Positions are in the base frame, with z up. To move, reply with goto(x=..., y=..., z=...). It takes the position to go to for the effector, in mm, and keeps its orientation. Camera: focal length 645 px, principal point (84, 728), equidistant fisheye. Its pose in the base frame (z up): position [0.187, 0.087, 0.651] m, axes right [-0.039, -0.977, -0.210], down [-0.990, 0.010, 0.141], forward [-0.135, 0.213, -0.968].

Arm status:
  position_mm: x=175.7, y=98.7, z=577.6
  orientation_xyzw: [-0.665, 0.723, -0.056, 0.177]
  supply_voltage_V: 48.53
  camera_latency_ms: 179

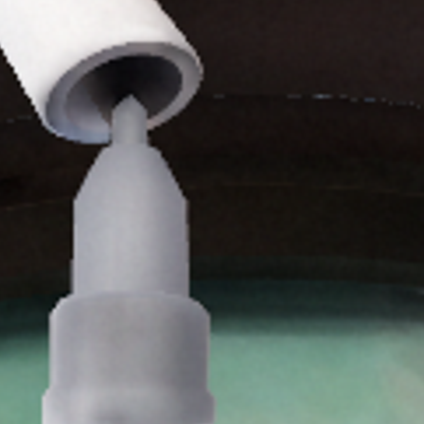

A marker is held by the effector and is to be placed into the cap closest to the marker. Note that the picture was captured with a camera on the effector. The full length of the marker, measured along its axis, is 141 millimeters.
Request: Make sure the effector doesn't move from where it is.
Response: goto(x=175.7, y=98.7, z=577.6)

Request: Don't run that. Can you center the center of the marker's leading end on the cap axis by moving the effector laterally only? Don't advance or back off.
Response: goto(x=175.6, y=99.1, z=577.8)
